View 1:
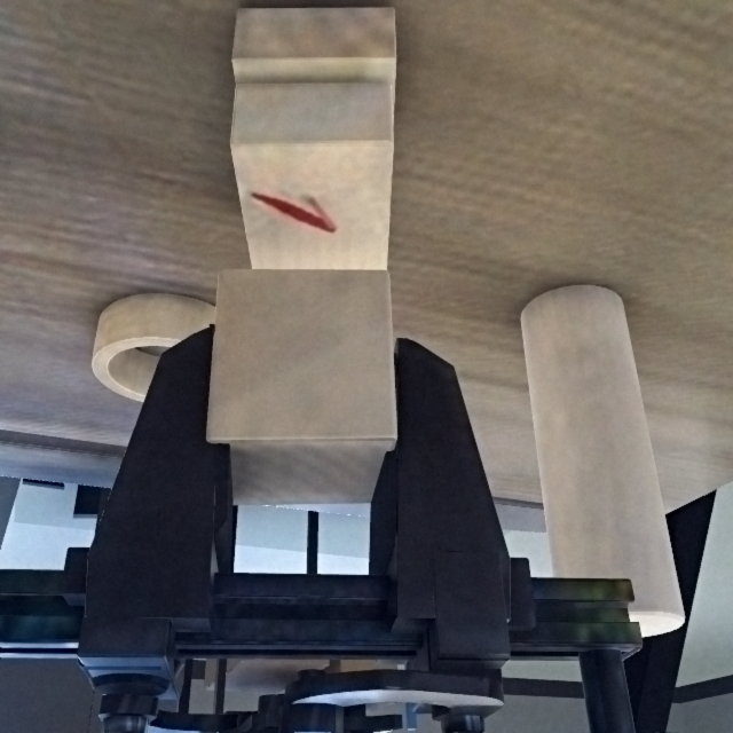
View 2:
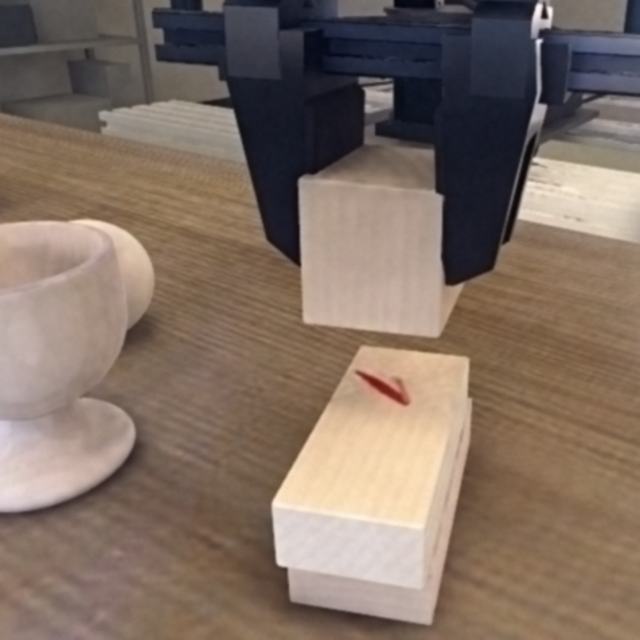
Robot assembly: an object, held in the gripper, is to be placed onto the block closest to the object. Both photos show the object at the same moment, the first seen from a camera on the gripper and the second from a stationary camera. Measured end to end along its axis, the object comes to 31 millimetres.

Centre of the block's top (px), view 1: x=318, y=248
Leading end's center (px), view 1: x=303, y=315
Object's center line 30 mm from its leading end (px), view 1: x=298, y=469
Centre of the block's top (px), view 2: x=386, y=417
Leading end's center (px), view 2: x=390, y=301
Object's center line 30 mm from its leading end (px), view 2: x=389, y=169
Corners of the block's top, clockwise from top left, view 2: x=360, y=343, x=471, y=356, x=425, y=527, x=268, y=503
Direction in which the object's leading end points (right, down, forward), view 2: [-0.02, 0.93, 0.38]
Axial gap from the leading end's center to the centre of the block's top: 23.2 mm
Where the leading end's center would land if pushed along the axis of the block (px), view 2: x=390, y=390
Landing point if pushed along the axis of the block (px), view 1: x=307, y=215
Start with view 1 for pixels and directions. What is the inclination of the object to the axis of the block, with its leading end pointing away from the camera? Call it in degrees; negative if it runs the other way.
-0.1
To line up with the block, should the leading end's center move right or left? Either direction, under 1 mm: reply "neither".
Right
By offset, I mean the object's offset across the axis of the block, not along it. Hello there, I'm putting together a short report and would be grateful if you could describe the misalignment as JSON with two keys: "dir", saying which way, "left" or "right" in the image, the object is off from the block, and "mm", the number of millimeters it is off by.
{"dir": "left", "mm": 2.4}
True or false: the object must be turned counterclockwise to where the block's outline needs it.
True
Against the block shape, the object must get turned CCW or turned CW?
CCW
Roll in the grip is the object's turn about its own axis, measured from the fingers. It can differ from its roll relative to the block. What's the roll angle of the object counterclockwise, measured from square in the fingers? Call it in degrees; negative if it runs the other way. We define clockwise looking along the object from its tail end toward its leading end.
2.7
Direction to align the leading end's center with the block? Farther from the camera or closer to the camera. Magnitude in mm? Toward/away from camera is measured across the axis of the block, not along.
Farther, 10.4 mm
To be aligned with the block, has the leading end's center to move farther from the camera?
Yes
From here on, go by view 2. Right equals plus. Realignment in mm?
-0.8 mm
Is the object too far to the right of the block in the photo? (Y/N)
Y
